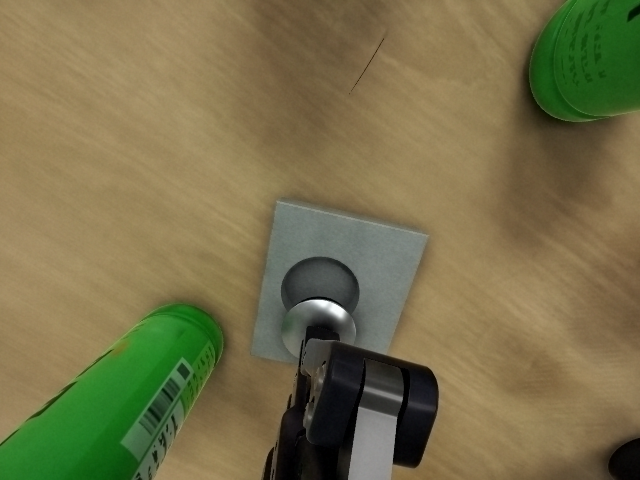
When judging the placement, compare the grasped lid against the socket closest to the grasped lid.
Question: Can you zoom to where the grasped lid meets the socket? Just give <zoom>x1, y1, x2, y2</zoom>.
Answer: <zoom>200, 190, 410, 400</zoom>
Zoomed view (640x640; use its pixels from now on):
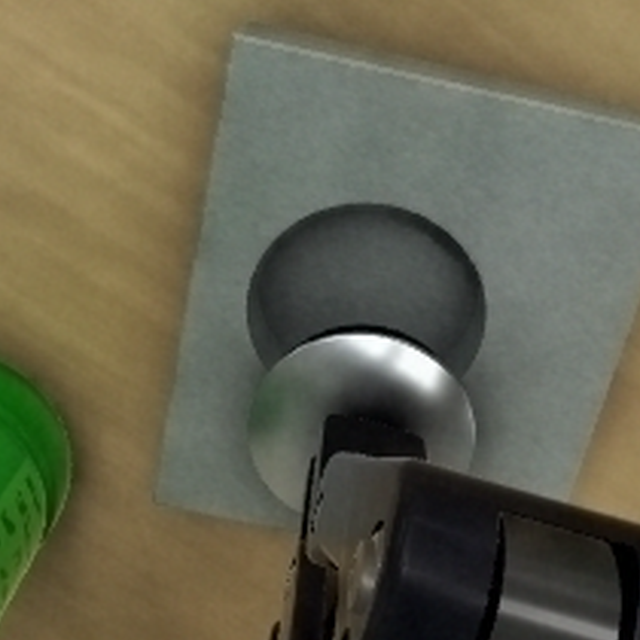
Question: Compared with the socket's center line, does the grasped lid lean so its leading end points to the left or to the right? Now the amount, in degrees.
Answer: Left, 1 degree
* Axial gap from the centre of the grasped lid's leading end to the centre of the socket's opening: 1 mm
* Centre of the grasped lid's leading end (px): (362, 412)
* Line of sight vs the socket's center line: 28 degrees
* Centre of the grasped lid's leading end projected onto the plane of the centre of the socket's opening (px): (362, 408)
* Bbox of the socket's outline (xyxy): [246, 202, 486, 419]
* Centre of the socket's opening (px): (365, 315)
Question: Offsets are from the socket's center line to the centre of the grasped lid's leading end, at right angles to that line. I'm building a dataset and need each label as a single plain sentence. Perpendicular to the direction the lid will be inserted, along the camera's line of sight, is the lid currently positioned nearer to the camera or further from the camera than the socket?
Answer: It is positioned further from the camera.
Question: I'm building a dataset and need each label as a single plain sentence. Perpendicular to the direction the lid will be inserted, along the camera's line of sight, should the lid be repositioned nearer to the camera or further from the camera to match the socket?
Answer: It should be repositioned nearer to the camera.
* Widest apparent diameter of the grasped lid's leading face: 197 px
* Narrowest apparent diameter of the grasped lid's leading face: 170 px
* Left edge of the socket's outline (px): (246, 308)
